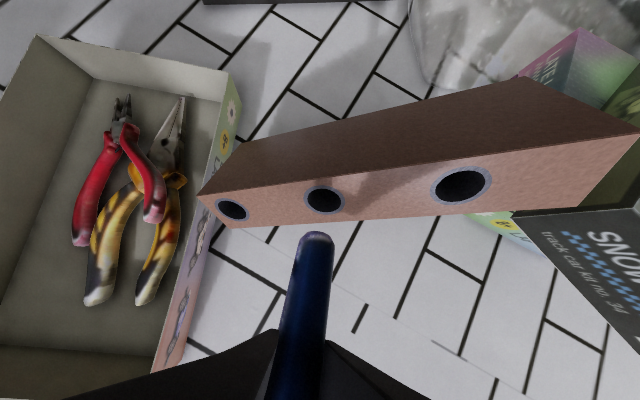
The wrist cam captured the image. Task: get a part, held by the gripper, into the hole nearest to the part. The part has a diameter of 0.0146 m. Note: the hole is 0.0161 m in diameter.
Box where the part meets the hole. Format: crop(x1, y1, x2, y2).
crop(180, 110, 440, 370)
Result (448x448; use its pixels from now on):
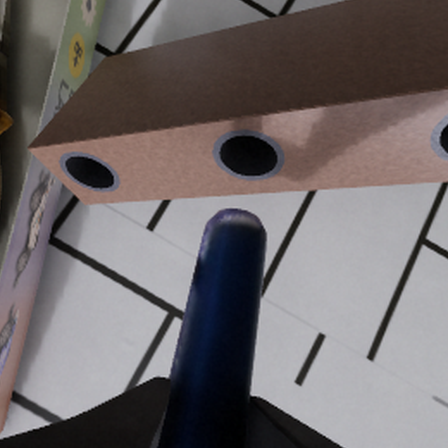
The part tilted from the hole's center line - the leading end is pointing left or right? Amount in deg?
1° left
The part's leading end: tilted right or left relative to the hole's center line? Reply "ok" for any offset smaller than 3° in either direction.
ok
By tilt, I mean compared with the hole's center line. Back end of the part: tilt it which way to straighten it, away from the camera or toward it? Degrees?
Toward the camera, 5°
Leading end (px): [238, 215]
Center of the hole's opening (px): [248, 157]
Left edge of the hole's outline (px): [219, 151]
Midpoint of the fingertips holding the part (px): [199, 427]
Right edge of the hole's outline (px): [277, 162]
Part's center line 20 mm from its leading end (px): [223, 305]
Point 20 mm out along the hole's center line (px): [236, 219]
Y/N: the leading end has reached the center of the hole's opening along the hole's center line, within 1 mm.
No
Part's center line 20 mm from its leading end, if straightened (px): [222, 302]
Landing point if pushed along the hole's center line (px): [249, 158]
